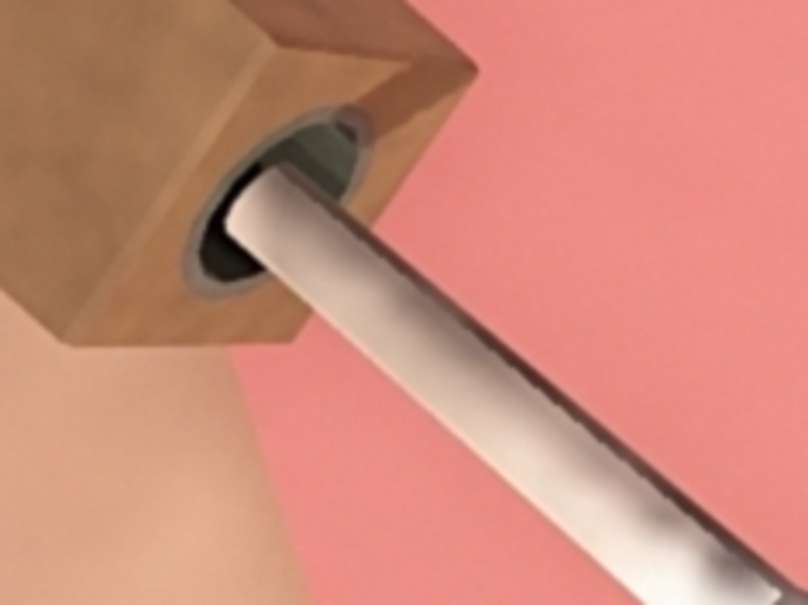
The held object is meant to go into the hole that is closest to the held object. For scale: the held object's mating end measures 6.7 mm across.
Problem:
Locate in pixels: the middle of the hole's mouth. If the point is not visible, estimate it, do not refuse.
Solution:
(280, 202)

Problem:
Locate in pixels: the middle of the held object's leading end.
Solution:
(259, 197)

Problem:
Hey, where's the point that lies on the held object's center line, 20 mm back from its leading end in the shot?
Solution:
(618, 507)

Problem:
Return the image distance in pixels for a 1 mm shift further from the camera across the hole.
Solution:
10.2

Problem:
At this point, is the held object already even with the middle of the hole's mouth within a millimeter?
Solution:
yes

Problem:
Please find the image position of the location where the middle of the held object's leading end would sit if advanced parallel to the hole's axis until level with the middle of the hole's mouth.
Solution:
(253, 191)

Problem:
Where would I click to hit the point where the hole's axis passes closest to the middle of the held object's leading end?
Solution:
(286, 208)

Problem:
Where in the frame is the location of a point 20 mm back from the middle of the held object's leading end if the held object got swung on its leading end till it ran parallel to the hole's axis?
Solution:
(603, 503)

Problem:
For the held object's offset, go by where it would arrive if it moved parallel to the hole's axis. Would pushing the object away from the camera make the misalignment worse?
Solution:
No

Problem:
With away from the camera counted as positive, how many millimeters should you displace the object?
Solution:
2.6 mm

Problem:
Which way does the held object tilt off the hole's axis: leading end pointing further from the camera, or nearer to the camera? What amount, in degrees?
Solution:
nearer, 6 deg

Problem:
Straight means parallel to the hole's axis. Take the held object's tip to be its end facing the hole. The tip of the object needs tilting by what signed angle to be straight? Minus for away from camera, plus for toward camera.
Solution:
-6°

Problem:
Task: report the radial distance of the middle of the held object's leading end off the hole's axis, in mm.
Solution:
2.7 mm
